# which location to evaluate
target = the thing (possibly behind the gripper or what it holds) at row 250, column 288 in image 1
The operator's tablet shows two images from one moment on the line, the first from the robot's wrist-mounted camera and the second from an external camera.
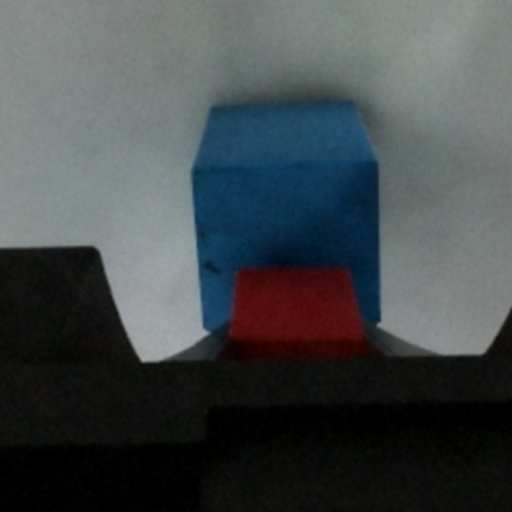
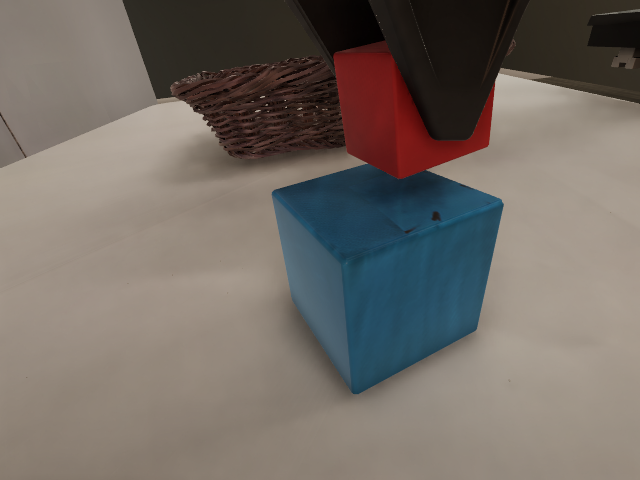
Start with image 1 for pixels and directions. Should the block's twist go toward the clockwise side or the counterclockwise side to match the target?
counterclockwise

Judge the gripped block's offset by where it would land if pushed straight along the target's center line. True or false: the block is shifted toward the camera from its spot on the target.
False

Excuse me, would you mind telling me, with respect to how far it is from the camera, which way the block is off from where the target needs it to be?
Too far from the camera

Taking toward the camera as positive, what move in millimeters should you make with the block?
14.0 mm

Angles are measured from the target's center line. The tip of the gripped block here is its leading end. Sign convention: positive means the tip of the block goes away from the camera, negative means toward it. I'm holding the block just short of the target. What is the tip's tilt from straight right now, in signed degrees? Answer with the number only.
4.1

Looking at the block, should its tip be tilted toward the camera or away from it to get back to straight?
toward
